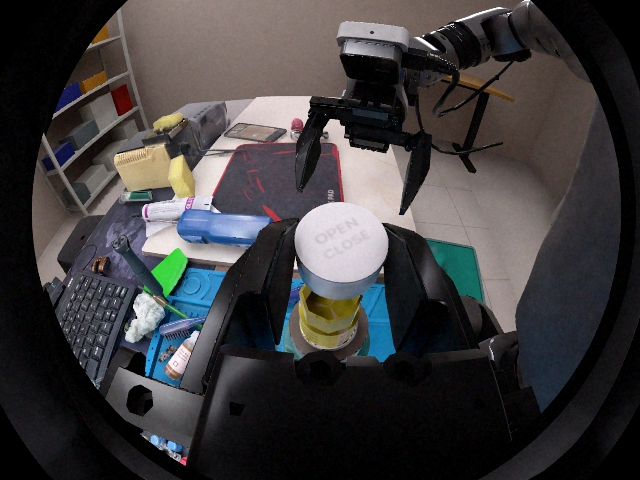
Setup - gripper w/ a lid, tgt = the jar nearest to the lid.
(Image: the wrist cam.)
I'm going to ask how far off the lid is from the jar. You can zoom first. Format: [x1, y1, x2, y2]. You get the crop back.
[230, 160, 400, 330]
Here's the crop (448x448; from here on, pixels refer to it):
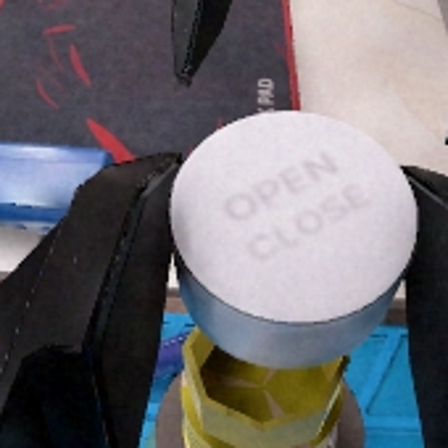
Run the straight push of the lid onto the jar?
No. Swing the lid's rear end 8.5° to the far side, pivoting on its leading end. Shift the lid 2 mm left and 4 mm to the near side. Then slide it straight on.
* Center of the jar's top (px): (266, 352)
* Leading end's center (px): (286, 264)
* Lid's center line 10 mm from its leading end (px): (291, 232)
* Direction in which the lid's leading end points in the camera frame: [0.00, 0.53, 0.85]
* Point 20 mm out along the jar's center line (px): (273, 291)
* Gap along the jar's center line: 22 mm
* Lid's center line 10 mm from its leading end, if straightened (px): (291, 224)
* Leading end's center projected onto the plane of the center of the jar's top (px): (277, 333)
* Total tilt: 8.5°
